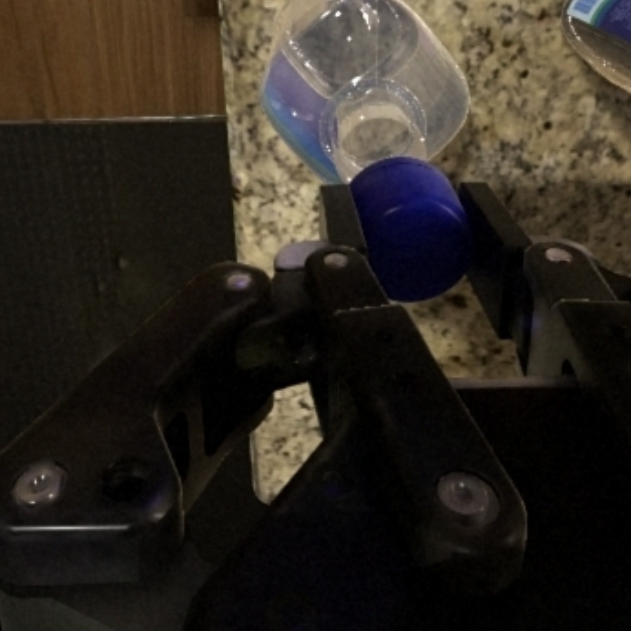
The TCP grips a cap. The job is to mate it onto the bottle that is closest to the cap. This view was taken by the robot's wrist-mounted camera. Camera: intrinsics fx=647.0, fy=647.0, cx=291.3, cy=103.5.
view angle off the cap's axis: 31.1°
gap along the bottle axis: 0.0090 m
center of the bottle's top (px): (379, 155)
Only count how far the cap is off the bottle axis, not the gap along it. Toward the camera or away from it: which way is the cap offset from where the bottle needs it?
Away
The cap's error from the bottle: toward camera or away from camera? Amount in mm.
Away from camera, 12.2 mm.
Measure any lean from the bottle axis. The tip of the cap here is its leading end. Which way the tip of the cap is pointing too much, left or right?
It points too much to the left.
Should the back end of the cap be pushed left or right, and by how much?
Left, 2.2°
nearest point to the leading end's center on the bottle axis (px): (383, 168)
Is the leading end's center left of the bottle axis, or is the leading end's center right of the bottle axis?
right
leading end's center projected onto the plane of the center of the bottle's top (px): (393, 193)
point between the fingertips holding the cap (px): (400, 215)
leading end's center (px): (397, 208)
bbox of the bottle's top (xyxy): [333, 111, 426, 197]
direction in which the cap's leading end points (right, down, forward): [-0.03, -0.34, 0.94]
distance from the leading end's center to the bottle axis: 0.0122 m
